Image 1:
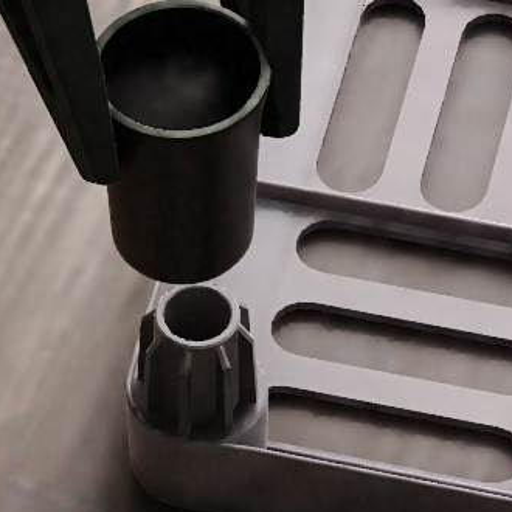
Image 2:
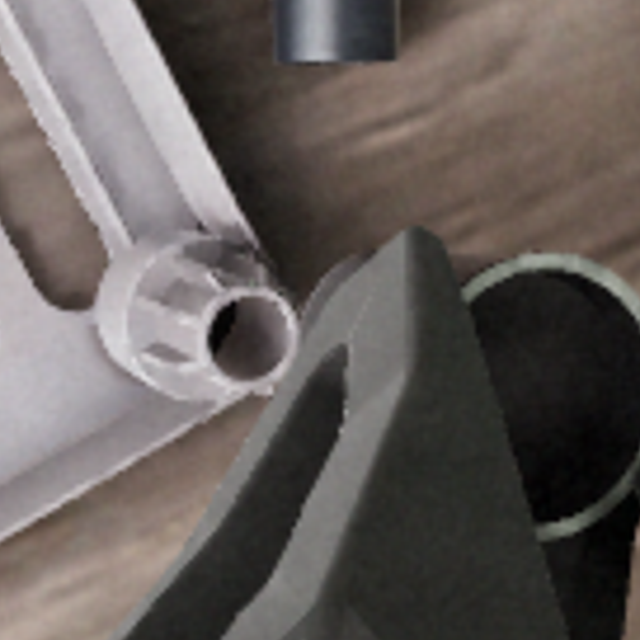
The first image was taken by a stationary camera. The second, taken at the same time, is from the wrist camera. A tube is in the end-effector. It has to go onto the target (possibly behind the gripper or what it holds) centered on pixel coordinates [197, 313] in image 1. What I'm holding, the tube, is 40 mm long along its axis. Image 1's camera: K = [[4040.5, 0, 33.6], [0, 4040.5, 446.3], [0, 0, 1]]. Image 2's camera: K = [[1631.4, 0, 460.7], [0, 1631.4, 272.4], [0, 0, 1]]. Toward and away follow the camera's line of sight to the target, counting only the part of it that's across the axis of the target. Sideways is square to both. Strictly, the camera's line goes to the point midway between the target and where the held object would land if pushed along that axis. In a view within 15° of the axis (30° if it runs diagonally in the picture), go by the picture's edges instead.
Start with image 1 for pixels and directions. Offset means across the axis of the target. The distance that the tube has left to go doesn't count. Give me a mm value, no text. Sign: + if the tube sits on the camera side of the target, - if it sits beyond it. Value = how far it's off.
8

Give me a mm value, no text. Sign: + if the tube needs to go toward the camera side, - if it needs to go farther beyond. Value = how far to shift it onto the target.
-8

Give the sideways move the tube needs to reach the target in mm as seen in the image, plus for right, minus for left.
+2 mm

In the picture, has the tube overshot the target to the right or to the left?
It has overshot to the left.
